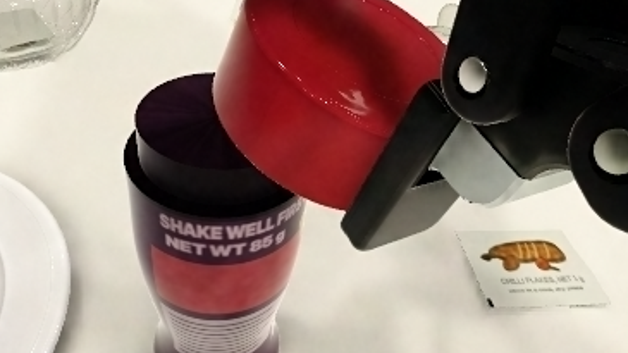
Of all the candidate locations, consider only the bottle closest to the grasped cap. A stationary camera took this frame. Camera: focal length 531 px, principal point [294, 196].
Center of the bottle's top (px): [221, 115]
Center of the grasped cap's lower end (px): [324, 120]
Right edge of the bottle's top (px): [305, 123]
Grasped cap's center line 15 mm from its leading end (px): [357, 66]
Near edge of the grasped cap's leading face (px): [322, 207]
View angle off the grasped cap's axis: 55°
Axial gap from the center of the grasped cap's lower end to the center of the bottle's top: 12.9 mm
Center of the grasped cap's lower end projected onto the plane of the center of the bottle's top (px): [315, 167]
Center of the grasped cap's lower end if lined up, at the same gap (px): [222, 69]
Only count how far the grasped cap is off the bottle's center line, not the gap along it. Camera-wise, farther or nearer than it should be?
Nearer
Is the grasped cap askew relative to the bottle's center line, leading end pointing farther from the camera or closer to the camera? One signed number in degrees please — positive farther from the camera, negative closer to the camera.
+5
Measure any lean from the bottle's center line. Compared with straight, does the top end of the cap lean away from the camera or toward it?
toward
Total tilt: 18°
